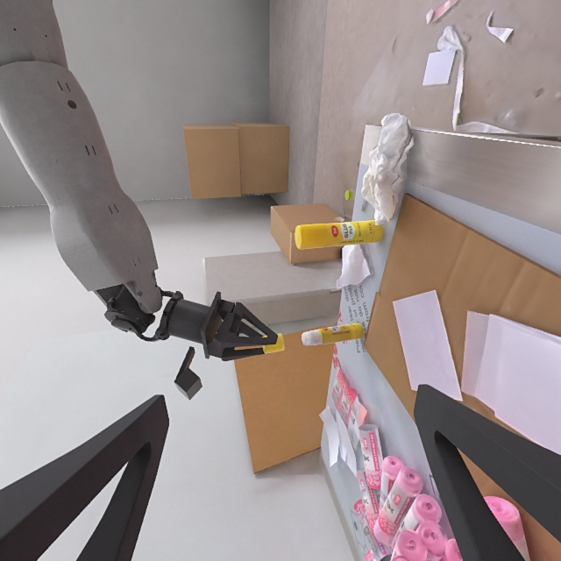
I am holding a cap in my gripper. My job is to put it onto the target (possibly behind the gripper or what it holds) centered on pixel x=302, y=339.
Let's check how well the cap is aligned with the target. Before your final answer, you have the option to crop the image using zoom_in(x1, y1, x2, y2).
zoom_in(240, 280, 340, 380)
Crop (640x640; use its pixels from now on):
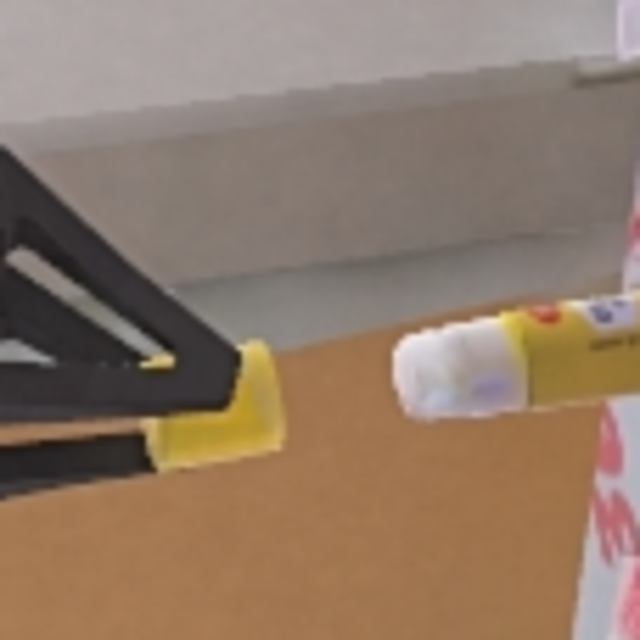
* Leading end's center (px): (268, 395)
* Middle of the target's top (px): (400, 380)
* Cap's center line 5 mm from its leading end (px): (248, 399)
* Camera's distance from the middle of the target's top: 48.3 cm
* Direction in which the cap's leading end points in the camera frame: [0.96, -0.13, 0.23]
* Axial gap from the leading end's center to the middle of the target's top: 32 mm
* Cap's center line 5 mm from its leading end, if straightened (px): (248, 398)
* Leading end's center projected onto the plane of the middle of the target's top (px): (398, 375)
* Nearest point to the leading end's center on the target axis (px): (270, 400)
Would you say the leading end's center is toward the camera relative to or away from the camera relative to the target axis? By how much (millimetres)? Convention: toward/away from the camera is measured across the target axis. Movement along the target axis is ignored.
Can't tell exactly from this view: somewhere between 17 mm toward and 4 mm away. A closer look or another angle would help.
